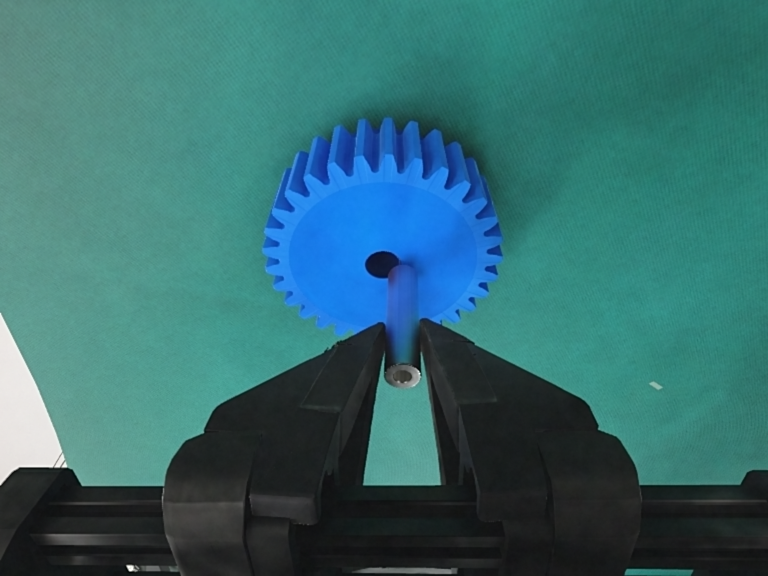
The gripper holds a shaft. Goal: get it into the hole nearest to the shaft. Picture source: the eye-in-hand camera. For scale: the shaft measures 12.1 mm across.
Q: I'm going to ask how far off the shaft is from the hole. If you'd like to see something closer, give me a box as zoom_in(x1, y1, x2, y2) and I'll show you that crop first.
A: zoom_in(320, 220, 460, 360)
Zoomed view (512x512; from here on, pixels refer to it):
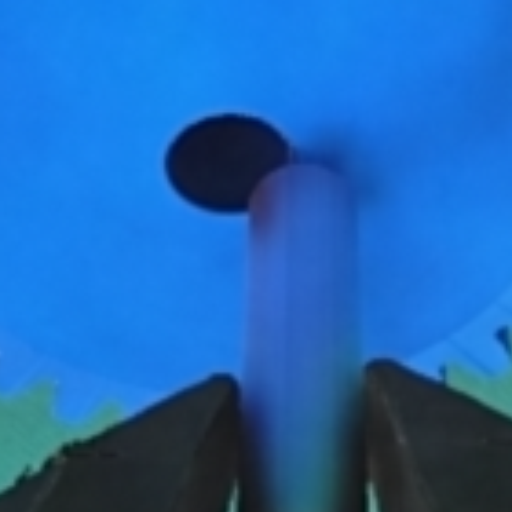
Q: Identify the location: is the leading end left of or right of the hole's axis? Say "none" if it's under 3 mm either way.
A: Right
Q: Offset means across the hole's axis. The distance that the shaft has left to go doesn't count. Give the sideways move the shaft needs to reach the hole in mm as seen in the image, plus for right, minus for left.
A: -8 mm
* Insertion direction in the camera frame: [0.00, -0.68, 0.74]
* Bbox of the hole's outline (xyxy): [169, 117, 292, 211]
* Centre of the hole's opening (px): (230, 165)
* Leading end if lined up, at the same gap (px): (230, 189)
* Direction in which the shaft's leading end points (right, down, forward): [0.03, -0.62, 0.79]
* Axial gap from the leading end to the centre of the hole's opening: 4 mm
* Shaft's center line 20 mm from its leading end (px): (302, 323)
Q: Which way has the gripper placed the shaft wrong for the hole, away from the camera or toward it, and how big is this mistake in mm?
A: Away from the camera, 3 mm.
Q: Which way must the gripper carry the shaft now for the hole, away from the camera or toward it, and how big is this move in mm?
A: Toward the camera, 3 mm.
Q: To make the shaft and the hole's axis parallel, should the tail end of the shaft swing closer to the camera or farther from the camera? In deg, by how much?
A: 5° farther
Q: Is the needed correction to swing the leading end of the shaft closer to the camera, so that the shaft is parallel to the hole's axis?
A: Yes
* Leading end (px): (303, 206)
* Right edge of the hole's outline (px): (293, 164)
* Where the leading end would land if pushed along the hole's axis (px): (302, 182)
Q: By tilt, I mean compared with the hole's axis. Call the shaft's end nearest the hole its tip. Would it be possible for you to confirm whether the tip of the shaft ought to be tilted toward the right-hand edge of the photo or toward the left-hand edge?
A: It ought to be tilted toward the left-hand edge.
